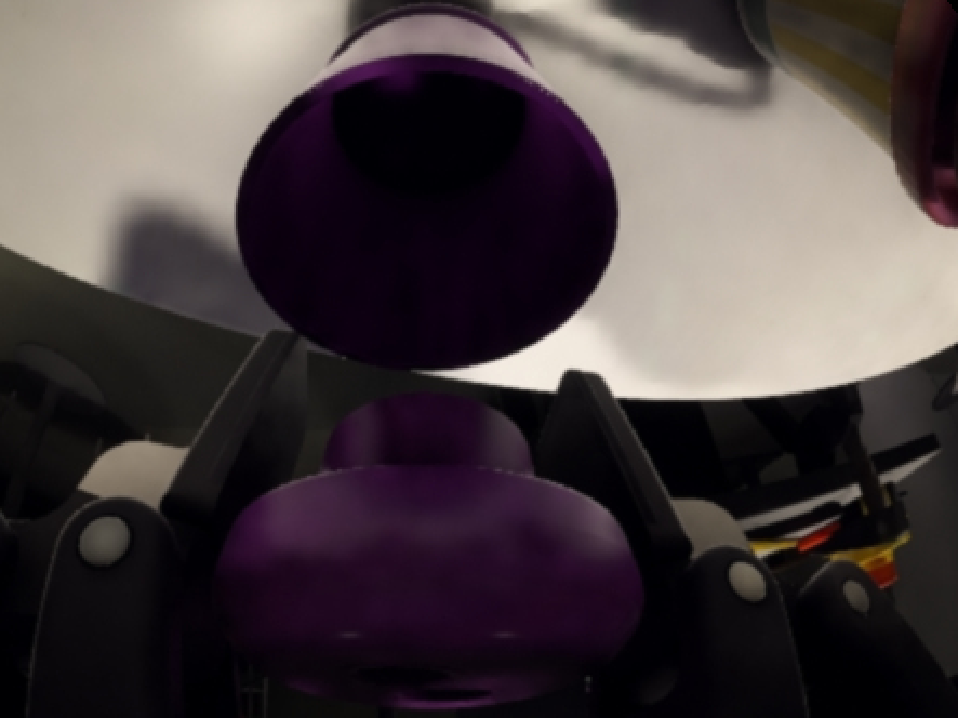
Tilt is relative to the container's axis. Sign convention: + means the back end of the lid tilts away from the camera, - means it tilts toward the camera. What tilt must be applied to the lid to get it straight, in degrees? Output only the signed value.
+15

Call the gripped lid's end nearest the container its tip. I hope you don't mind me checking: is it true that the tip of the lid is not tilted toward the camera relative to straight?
Yes

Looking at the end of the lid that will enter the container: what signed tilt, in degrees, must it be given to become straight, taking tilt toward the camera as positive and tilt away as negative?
15°

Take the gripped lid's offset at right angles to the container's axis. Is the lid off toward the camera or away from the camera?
away from the camera
